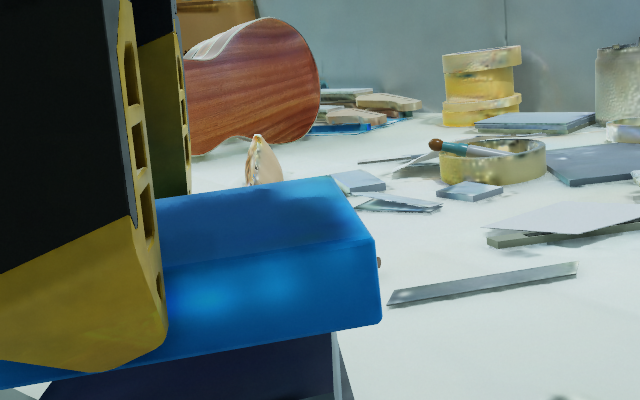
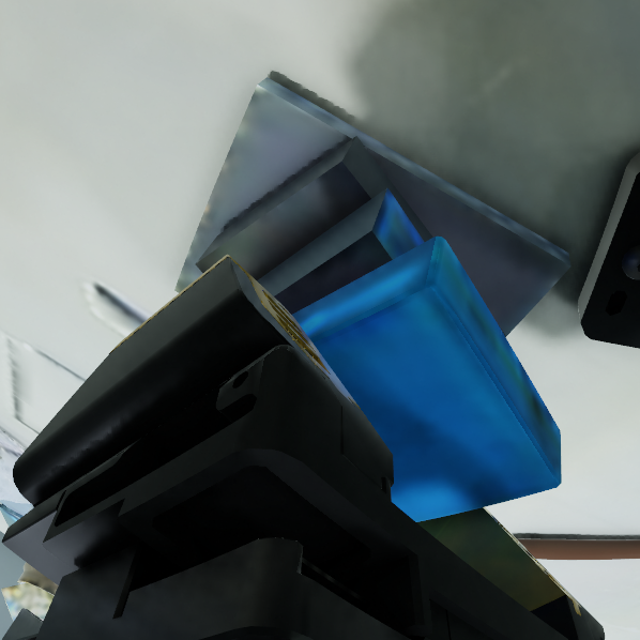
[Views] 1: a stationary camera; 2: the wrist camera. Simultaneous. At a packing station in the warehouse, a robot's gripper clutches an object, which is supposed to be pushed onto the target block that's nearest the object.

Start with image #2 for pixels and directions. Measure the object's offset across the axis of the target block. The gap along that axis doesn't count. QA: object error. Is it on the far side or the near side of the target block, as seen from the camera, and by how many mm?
Near side, 4.8 mm
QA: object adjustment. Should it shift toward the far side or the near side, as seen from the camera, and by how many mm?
Far side, 4.8 mm
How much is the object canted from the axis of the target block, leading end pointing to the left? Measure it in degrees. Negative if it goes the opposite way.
-1
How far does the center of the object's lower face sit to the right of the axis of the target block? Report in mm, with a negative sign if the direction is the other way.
5.9
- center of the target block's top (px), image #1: (199, 349)
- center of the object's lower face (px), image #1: (160, 302)
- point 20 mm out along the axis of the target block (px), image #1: (185, 274)
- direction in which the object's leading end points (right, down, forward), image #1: [0.12, 0.96, 0.24]
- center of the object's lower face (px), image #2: (356, 404)
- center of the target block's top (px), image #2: (344, 375)
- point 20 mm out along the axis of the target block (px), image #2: (326, 426)
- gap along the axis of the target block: 13.4 mm
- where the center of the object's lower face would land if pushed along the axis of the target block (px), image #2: (366, 370)
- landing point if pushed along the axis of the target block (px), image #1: (170, 352)
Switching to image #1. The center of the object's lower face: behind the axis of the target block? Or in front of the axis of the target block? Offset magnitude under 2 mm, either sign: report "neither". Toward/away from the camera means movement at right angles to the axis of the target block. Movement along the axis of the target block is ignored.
behind
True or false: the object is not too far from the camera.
False
